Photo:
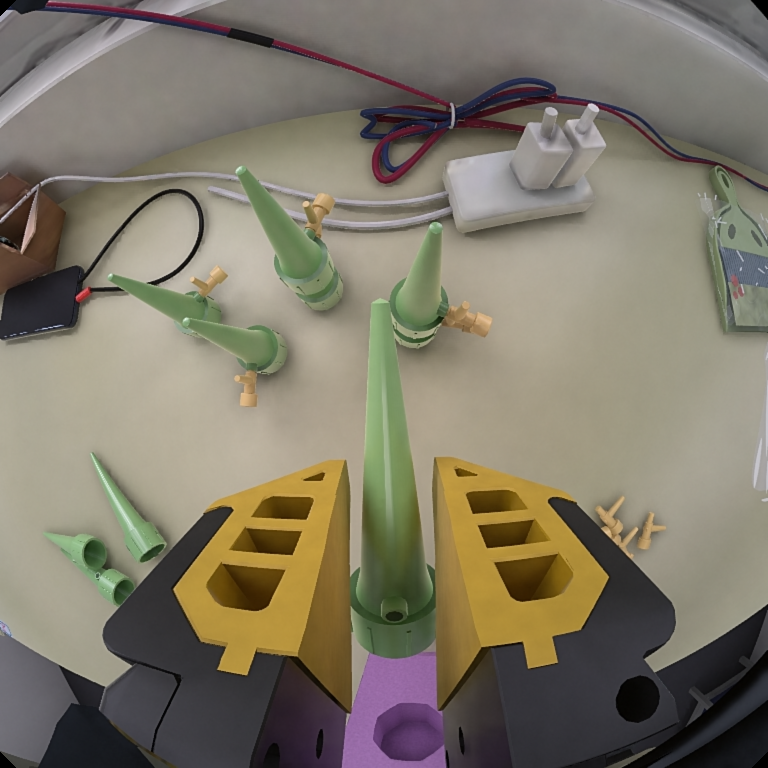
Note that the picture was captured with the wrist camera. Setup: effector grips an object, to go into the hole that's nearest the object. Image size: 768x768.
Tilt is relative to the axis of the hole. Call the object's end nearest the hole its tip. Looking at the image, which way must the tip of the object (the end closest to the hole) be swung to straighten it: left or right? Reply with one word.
right
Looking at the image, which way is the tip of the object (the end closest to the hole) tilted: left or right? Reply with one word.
left
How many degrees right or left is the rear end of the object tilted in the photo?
3° right.
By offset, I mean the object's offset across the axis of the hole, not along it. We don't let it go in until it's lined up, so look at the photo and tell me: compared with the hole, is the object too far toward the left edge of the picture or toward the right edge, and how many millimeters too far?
Toward the right edge, 1 mm
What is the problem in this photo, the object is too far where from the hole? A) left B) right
B
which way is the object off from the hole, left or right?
right
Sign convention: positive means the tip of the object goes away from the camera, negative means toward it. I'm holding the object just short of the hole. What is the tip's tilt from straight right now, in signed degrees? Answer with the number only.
3
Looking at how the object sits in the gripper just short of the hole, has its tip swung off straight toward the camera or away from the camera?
Its tip has swung 3° away from the camera.
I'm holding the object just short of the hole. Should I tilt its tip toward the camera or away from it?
Toward the camera.
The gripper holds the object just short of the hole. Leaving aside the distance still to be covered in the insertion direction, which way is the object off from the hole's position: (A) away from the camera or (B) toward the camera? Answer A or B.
A
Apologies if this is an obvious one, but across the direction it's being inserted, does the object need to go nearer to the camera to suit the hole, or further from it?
nearer
